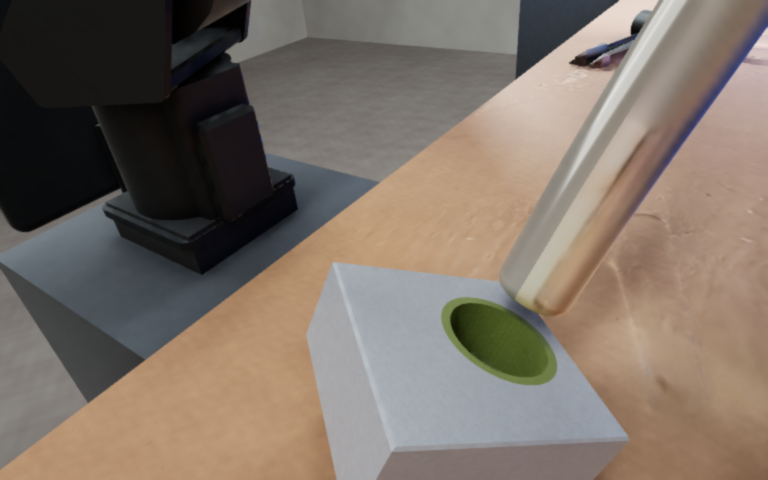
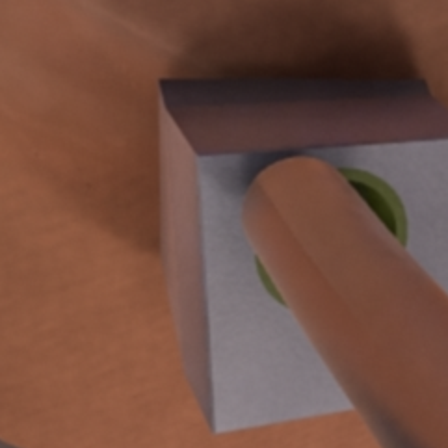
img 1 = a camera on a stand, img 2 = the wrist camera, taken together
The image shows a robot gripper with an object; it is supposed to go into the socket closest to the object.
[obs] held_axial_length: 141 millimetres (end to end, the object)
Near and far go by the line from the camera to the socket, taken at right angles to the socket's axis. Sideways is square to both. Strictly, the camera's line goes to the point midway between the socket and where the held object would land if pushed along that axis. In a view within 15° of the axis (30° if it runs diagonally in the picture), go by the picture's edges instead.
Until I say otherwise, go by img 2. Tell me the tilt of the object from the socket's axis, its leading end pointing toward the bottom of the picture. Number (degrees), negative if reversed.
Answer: 2.9

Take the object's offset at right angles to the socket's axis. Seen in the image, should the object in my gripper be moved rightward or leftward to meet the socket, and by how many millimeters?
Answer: Rightward, 7.1 mm

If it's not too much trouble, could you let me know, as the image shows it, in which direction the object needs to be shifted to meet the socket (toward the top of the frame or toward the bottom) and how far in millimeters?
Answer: Toward the bottom of the frame, 11.5 mm

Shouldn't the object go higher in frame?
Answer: No

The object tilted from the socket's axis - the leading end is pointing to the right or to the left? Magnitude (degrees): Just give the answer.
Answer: Right, 1.3°

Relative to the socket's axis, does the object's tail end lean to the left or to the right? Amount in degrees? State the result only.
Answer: Left, 1.3°

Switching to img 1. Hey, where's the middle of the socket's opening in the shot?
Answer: (499, 337)

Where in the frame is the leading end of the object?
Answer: (530, 295)

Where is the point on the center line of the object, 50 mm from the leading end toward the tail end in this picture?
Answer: (653, 104)

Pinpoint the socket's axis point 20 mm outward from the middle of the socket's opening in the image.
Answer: (541, 269)

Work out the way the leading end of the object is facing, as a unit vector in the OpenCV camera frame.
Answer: [-0.37, 0.82, 0.44]

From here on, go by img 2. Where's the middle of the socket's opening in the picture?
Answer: (333, 243)

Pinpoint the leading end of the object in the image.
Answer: (294, 206)

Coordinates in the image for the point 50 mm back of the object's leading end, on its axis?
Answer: (390, 330)

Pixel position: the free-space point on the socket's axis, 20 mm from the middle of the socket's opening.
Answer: (371, 291)

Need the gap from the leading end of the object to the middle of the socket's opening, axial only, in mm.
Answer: 6.6 mm

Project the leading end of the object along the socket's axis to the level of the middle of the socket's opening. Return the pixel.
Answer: (283, 192)

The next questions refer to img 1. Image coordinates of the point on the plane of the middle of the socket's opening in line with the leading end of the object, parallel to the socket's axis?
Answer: (517, 314)
